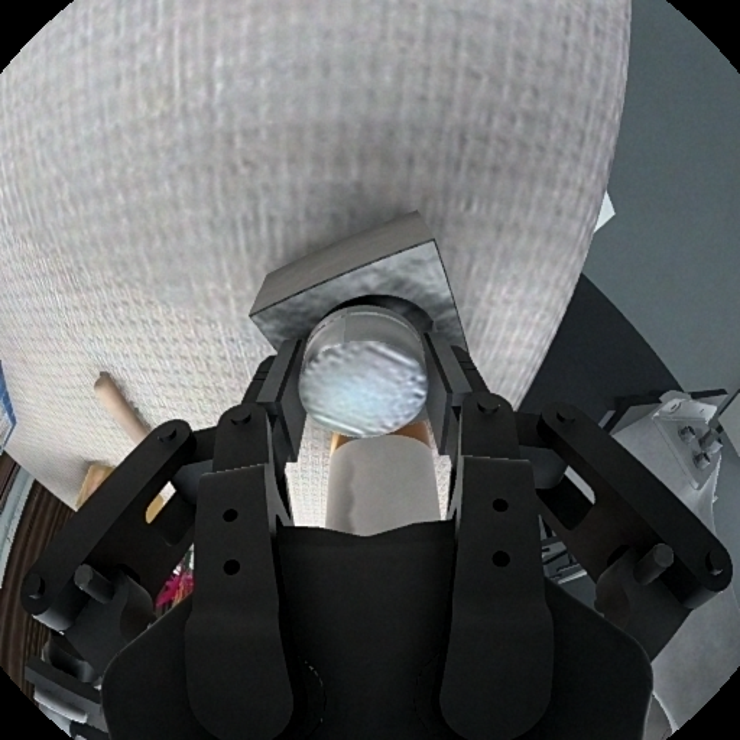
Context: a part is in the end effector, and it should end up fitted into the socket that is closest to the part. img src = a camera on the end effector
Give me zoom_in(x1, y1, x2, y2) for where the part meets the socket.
zoom_in(260, 230, 500, 470)
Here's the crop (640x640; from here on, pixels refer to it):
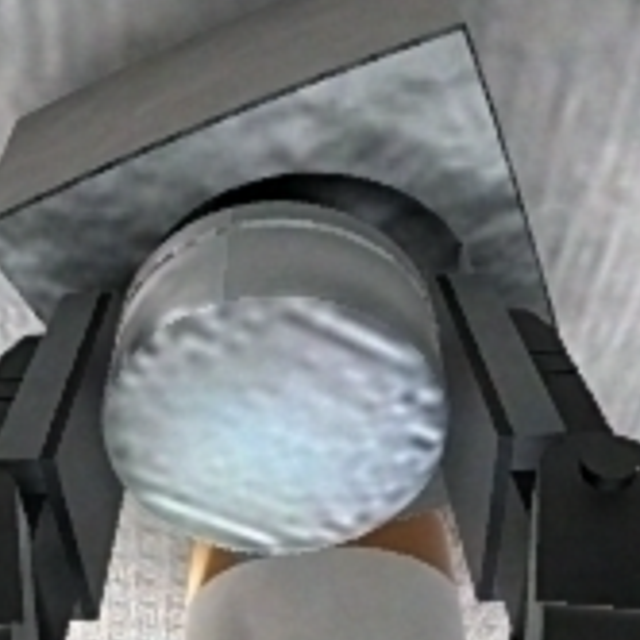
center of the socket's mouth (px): [308, 319]
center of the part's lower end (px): [277, 343]
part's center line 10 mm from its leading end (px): [279, 391]
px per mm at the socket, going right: 7.5
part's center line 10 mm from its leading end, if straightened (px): [280, 398]
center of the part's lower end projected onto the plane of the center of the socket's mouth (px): [276, 318]
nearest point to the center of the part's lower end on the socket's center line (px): [310, 343]
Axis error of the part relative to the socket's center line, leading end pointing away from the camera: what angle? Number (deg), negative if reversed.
7
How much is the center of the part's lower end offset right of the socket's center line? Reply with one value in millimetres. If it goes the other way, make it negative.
-4.2
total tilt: 7°
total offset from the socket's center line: 4.2 mm
